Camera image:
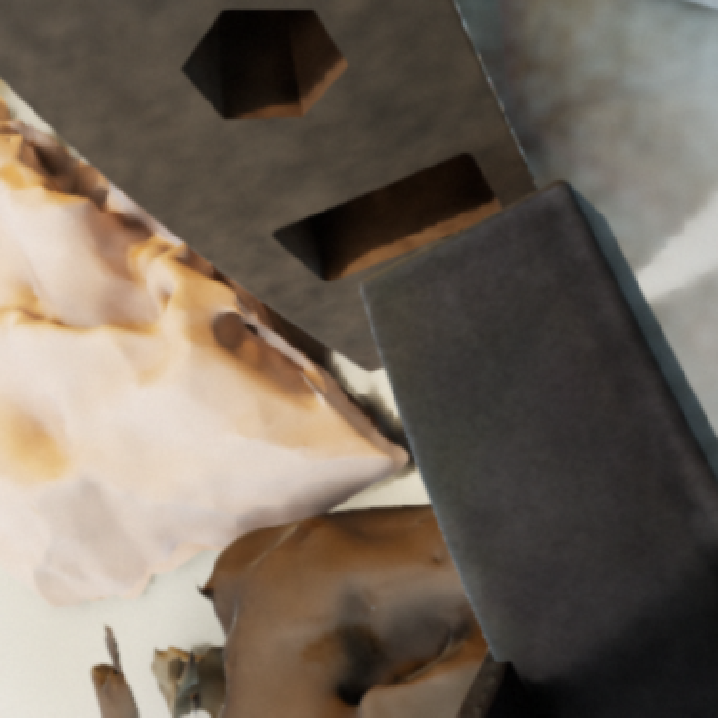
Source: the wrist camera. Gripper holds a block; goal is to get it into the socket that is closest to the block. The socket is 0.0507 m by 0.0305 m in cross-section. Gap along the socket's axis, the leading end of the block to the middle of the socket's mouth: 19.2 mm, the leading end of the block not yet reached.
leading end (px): x=483, y=246
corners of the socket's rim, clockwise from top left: x=267, y=232, x=469, y=150, x=504, y=211, x=326, y=283
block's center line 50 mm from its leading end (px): x=574, y=462
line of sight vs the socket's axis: 58°
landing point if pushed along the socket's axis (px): x=457, y=176
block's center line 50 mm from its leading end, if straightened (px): x=570, y=461
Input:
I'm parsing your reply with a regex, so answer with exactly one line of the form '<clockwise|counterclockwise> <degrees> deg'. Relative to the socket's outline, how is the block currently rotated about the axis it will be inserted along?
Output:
counterclockwise 11 deg
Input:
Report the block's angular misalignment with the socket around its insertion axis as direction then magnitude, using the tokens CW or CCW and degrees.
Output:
CCW 11
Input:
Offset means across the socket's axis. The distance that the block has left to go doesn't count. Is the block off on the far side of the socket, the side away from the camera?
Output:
No
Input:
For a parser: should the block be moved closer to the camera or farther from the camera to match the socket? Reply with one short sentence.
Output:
It should be moved farther from the camera.
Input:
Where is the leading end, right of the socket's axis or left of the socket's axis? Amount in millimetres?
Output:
right, 18.2 mm
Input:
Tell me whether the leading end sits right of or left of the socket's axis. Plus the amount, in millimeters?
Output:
right, 18.2 mm
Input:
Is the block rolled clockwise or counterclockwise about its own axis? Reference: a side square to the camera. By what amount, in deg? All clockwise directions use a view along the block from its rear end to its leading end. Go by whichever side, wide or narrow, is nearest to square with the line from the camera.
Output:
counterclockwise, 17°
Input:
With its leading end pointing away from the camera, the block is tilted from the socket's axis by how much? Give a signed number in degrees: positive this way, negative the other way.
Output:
-6
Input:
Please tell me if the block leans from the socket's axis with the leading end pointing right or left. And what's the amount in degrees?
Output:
left, 1°
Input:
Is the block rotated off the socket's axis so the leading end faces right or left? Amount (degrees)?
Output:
left, 1°
